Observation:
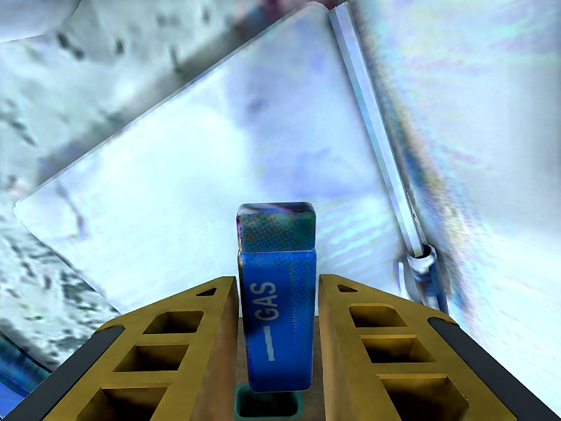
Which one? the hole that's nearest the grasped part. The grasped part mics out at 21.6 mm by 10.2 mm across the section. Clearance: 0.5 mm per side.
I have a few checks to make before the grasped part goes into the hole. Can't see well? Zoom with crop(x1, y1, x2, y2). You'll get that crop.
crop(130, 81, 470, 421)
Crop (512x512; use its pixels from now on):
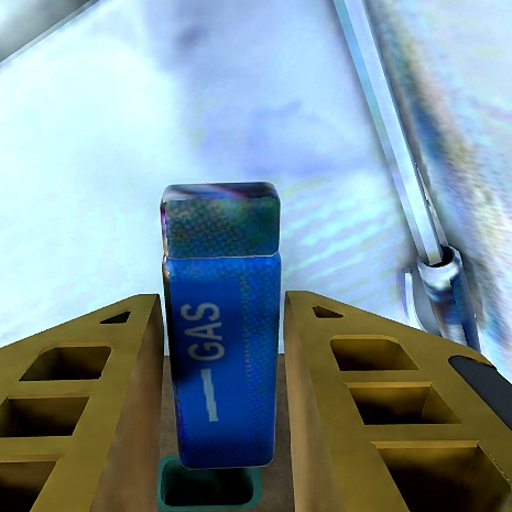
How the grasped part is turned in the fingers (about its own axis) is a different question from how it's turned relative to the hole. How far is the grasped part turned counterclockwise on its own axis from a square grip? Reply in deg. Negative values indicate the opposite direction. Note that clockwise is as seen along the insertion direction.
2
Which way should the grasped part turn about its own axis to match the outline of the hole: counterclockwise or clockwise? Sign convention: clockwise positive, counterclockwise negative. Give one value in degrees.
1
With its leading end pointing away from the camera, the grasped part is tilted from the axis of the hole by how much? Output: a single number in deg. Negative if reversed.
-6
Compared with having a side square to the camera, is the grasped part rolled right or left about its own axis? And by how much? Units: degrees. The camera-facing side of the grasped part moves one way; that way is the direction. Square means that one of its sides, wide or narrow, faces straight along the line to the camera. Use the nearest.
Right, 1°
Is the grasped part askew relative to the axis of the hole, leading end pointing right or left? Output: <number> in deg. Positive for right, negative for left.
1
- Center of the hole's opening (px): x=207, y=480
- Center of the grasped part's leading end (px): x=226, y=453
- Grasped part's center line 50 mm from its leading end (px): x=221, y=271
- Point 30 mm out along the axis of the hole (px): x=204, y=402
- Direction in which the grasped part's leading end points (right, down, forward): [0.02, 0.91, 0.41]
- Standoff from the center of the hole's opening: 12 mm
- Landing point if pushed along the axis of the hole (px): x=226, y=481
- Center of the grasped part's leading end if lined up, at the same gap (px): x=206, y=452
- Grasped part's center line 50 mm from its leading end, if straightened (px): x=226, y=289
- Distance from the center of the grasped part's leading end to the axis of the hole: 5 mm
